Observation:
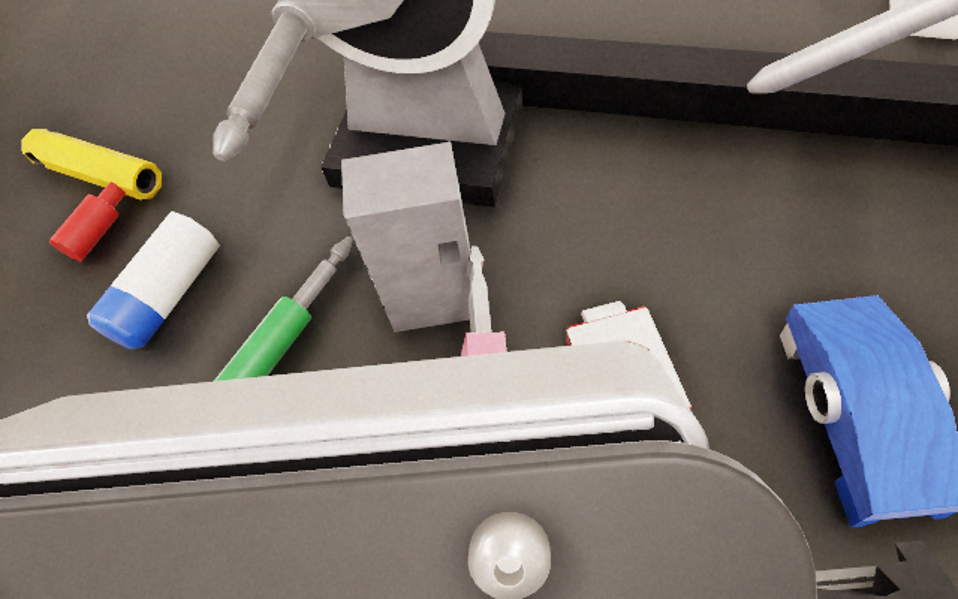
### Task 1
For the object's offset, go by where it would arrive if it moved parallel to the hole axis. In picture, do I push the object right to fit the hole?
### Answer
No
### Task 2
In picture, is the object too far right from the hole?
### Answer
Yes
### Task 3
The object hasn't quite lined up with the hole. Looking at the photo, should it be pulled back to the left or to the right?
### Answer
It should be pulled back to the left.
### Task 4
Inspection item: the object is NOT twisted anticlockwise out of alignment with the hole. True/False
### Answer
True
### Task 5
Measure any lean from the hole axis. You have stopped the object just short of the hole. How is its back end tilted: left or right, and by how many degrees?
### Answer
Left, 3°
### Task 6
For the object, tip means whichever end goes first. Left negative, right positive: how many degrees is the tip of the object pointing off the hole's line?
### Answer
3°
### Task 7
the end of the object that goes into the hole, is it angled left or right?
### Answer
right
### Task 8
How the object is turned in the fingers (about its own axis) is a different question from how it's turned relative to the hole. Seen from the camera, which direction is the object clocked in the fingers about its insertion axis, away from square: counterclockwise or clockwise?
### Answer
clockwise
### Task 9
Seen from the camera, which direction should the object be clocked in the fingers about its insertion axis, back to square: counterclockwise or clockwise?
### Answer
counterclockwise
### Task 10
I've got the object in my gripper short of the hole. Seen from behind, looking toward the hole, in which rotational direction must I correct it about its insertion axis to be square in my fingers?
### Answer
Counter-clockwise
